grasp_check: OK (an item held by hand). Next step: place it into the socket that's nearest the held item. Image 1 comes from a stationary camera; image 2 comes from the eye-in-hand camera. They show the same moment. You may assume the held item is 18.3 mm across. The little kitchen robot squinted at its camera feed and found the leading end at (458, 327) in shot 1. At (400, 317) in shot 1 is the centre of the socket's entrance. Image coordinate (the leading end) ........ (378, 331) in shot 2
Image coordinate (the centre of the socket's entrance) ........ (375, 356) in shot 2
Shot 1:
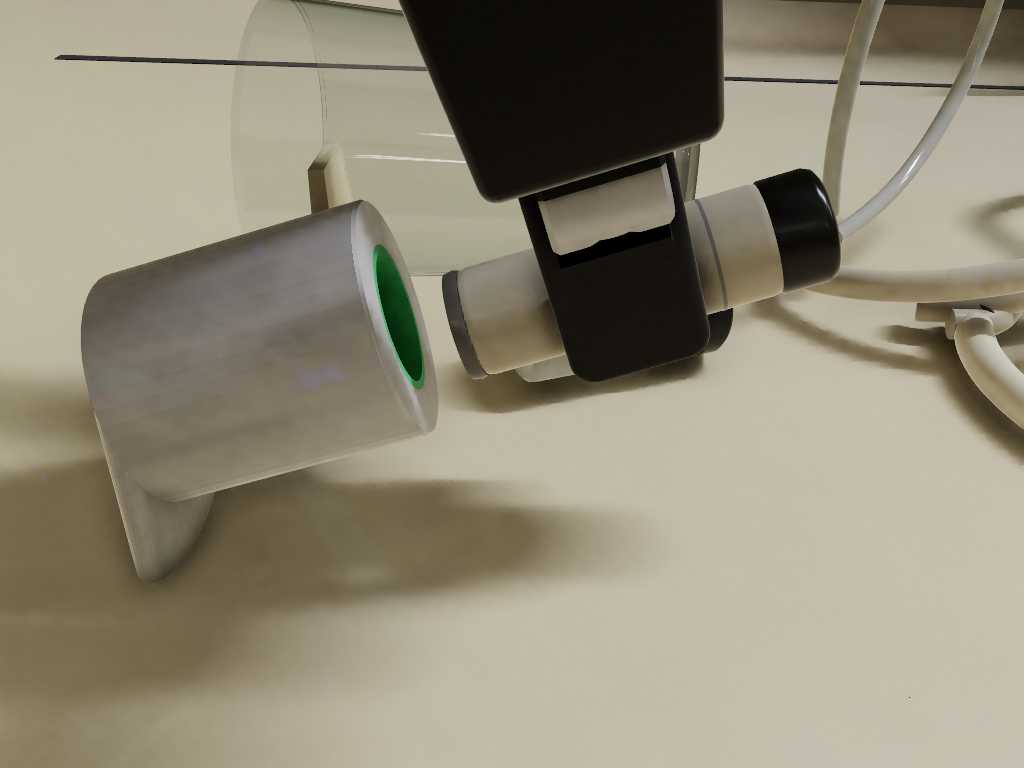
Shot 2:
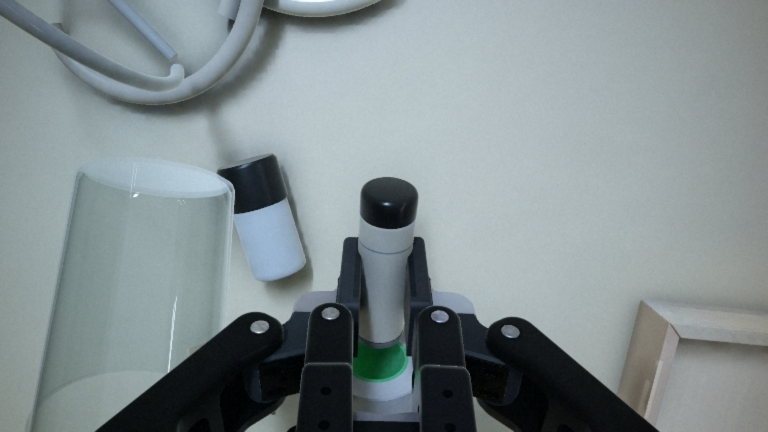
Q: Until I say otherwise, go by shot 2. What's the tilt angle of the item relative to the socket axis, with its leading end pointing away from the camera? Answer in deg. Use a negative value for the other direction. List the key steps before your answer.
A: If it were straight, the item would be seen about 47° from end-on
It's seen about 46° from end-on
Its tail end leans 47 - 46 = 1° toward the camera, so its leading end points away from the camera
Answer: 1

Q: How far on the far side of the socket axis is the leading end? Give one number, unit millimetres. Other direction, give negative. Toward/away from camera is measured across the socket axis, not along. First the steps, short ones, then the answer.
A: Shot 2: leading end at (378, 331), socket at (375, 356)
Shot 1: leading end at (458, 327), socket at (400, 317)
Let g be the gap along the axis, d the offset away from shot 2's camera, and s the offset to the right in shot 2
s ≈ 0.3 mm
In shot 2 it looks 9.2 mm out along the axis: 0.7 g + 0.72 d = 9.2
In shot 1 it looks 8.7 mm out along the axis: 0.98 g + 0.09 d - 0.19 s = 8.7
Solving: g = 8.5 mm, d = 4.5 mm
Answer: 4.5
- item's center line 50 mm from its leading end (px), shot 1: (760, 240)
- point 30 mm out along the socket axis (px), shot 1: (578, 267)
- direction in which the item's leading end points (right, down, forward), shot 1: [-0.96, 0.26, 0.13]
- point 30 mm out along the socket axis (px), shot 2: (380, 293)
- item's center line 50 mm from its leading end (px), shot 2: (387, 216)
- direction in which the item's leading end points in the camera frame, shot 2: [-0.07, 0.84, 0.53]
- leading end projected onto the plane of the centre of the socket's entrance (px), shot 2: (377, 348)
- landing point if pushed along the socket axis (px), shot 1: (409, 340)
